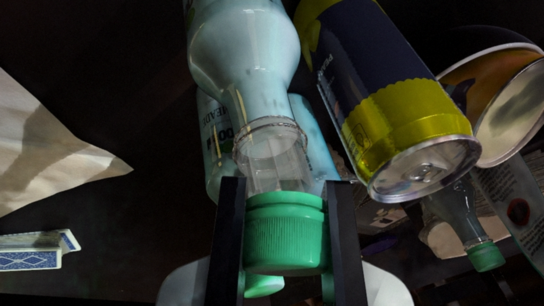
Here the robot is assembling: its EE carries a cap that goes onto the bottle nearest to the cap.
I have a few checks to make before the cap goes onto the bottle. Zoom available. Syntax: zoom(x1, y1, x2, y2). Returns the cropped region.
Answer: zoom(190, 140, 350, 300)
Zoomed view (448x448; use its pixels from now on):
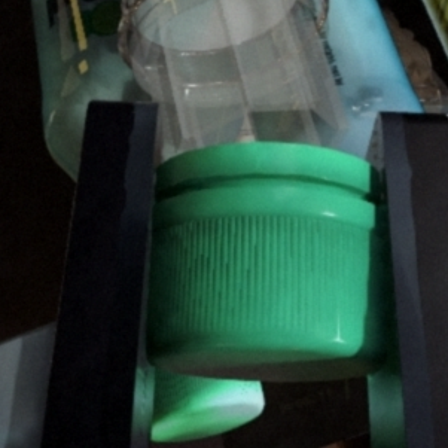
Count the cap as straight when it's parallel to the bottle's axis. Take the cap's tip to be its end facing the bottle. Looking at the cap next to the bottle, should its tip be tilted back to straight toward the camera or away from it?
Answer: Its tip should be tilted back away from the camera.
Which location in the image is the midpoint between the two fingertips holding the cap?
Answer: (266, 144)
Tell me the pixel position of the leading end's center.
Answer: (266, 181)
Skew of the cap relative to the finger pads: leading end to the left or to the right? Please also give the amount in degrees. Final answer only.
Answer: 0°
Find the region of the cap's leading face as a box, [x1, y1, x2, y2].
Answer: [152, 140, 382, 214]
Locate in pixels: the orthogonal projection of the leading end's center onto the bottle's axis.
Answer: (267, 182)
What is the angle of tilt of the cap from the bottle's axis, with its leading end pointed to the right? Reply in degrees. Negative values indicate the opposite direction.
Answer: 15
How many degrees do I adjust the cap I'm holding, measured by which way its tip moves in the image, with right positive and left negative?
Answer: -15°
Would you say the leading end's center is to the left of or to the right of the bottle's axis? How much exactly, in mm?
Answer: Left, 0.1 mm
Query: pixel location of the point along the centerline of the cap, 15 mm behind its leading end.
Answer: (265, 325)
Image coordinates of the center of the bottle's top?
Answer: (259, 152)
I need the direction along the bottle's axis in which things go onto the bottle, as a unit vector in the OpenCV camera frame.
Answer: [-0.22, -0.79, 0.58]
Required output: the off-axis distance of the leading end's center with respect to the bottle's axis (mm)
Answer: 0.1 mm
